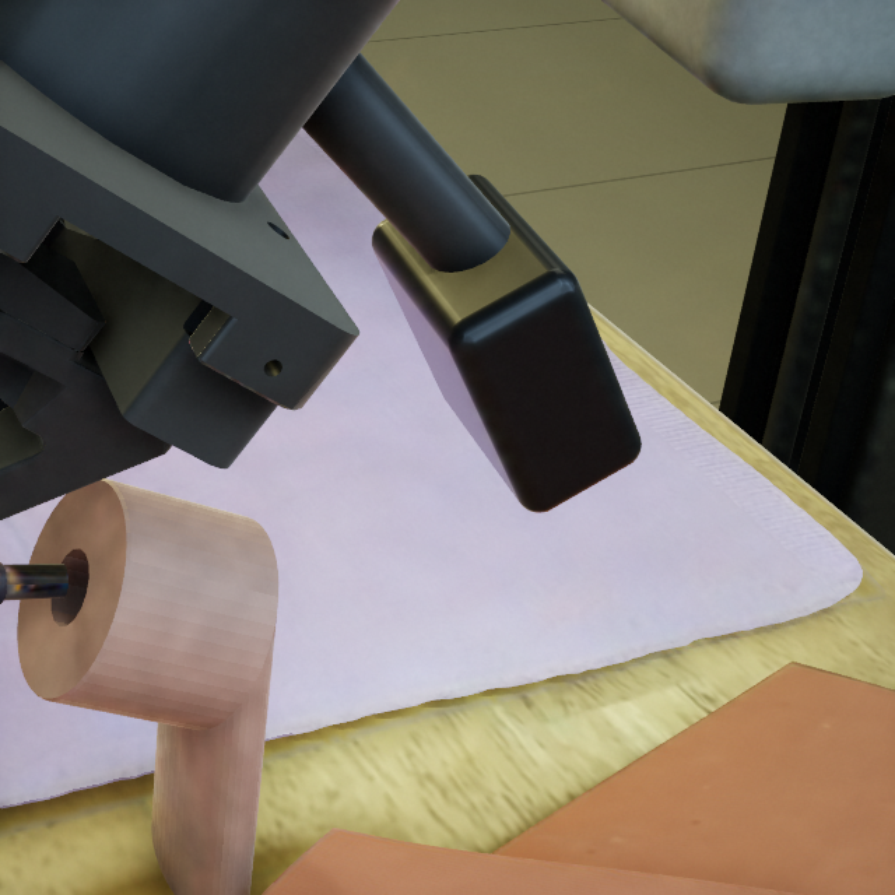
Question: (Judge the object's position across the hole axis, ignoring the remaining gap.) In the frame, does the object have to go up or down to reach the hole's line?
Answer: It has to go down in the frame.
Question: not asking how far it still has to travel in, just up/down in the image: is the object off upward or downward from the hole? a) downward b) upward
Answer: b
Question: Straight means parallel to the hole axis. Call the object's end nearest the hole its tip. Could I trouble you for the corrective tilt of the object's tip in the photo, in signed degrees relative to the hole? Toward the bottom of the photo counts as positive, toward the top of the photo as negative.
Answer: +13°
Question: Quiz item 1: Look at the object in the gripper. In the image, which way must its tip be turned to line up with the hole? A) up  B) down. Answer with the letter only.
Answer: B
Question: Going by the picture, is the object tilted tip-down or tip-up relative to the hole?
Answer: tip-up
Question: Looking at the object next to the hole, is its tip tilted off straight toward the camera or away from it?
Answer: Its tip is tilted off toward the camera.
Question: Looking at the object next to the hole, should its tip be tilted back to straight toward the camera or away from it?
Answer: Its tip should be tilted back away from the camera.
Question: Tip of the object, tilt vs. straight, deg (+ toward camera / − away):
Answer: 9°
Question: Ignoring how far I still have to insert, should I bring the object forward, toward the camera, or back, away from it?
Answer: I should bring it back.
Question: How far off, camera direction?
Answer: 2.6 mm too close to the camera.
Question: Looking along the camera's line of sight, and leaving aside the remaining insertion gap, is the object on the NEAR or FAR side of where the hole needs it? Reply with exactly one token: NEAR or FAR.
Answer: NEAR
